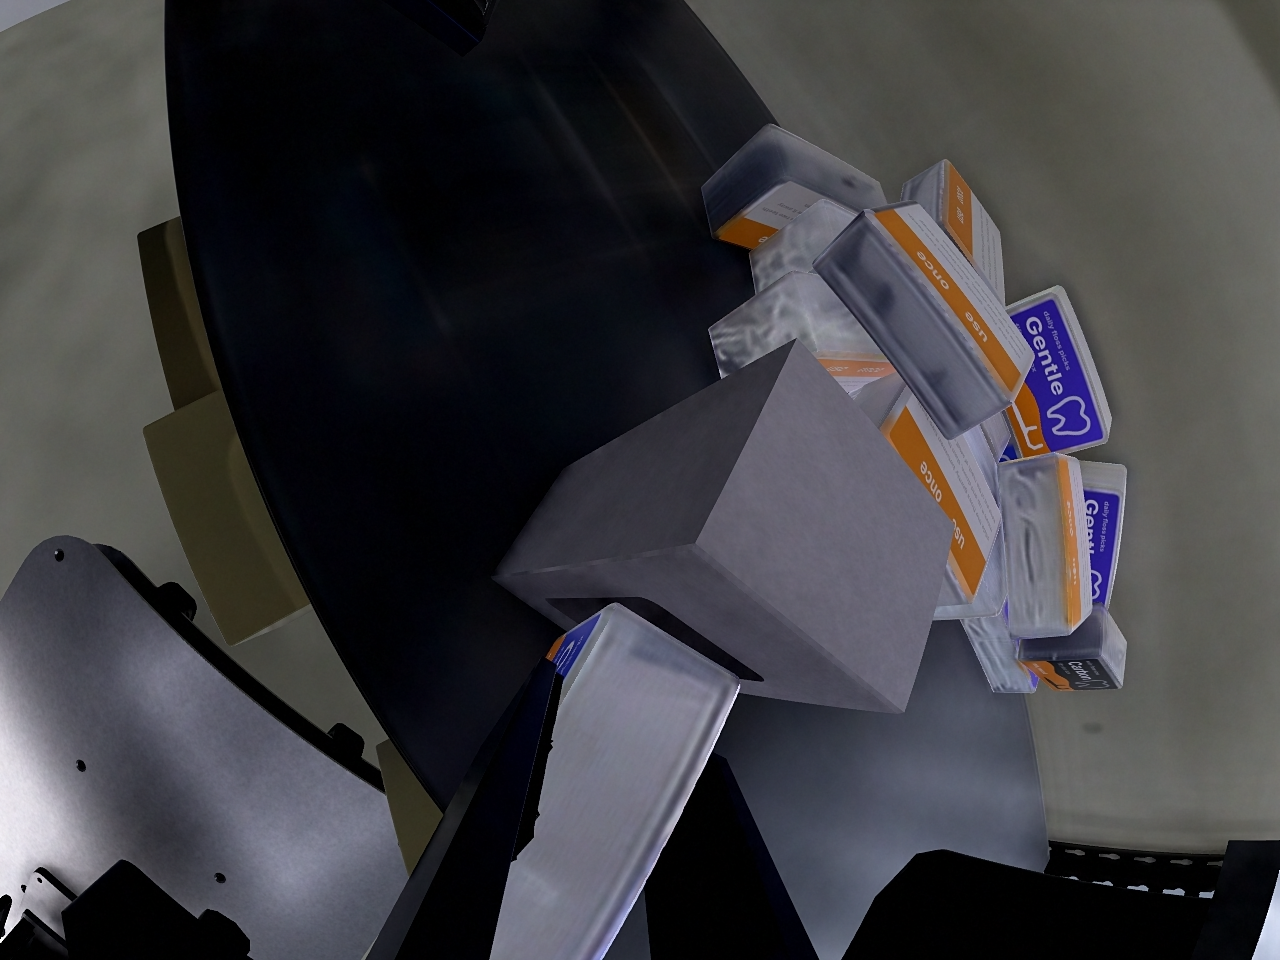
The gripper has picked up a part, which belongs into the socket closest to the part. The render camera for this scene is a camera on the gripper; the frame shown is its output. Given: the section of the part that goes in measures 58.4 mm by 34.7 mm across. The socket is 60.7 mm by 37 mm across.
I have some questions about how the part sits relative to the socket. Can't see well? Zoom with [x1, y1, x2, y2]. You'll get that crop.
[410, 470, 880, 940]
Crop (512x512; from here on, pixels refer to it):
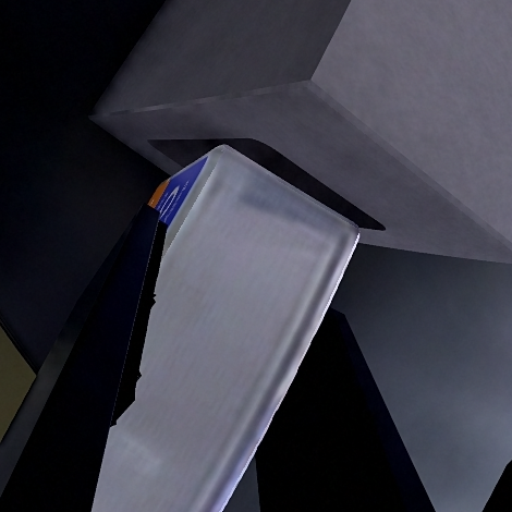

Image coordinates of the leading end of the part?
(250, 196)

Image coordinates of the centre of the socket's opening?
(251, 182)

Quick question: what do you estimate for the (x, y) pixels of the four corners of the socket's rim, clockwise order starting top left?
(143, 139), (259, 137), (392, 232), (246, 209)

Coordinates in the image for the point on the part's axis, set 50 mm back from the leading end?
(146, 386)

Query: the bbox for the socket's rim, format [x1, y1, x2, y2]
[143, 137, 392, 232]

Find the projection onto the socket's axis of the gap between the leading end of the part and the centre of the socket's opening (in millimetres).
2.6 mm

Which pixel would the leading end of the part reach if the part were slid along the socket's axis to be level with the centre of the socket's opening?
(255, 187)

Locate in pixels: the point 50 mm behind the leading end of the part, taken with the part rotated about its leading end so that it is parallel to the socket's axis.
(144, 383)

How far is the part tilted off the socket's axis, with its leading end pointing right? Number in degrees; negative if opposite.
-1

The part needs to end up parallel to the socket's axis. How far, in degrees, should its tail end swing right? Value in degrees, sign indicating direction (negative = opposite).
-1

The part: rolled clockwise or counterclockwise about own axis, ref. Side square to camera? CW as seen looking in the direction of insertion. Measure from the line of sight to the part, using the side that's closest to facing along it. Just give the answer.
clockwise

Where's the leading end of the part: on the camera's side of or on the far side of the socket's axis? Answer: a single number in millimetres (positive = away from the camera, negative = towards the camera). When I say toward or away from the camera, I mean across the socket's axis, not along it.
2.7

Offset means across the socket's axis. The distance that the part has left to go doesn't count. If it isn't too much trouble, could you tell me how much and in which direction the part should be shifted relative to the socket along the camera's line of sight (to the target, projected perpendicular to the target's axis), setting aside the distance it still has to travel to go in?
2.7 mm toward the camera

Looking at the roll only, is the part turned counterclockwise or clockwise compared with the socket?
counterclockwise

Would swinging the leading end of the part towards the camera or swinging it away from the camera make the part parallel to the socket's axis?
towards
